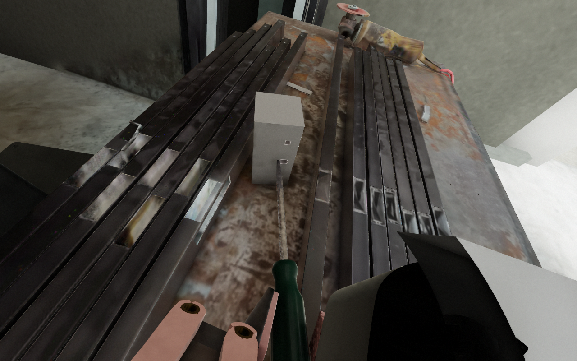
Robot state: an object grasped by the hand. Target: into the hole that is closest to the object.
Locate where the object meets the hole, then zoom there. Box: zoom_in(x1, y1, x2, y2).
zoom_in(230, 130, 330, 230)
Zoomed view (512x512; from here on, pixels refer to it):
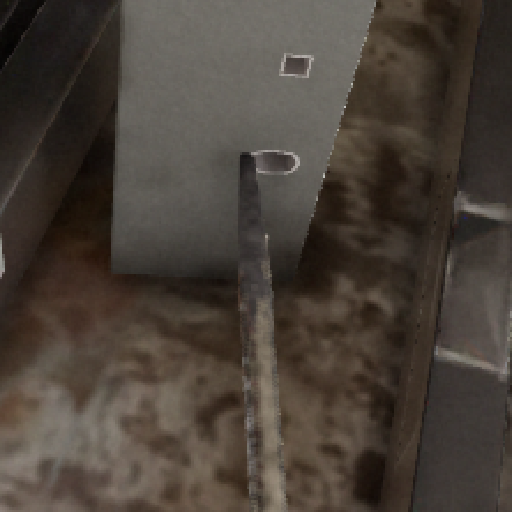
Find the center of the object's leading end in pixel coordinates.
(247, 154)
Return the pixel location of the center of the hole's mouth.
(273, 162)
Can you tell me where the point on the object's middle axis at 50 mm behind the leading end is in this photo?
(256, 308)
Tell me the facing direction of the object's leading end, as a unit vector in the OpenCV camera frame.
[-0.07, -0.67, 0.74]
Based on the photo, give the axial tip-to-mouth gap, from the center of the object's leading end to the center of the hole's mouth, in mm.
1 mm
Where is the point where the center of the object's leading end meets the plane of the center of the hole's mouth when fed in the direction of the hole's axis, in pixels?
(246, 151)
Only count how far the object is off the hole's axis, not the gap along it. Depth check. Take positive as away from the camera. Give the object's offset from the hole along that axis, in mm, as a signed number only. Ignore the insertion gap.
-4
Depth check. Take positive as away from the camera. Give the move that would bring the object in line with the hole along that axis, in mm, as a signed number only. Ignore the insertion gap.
+4
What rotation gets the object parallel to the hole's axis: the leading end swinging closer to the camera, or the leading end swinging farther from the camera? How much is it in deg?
closer, 13°
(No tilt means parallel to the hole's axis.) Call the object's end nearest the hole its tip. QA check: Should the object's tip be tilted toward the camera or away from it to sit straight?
The tip should be tilted 13° toward the camera.
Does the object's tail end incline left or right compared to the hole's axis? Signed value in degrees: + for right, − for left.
+1
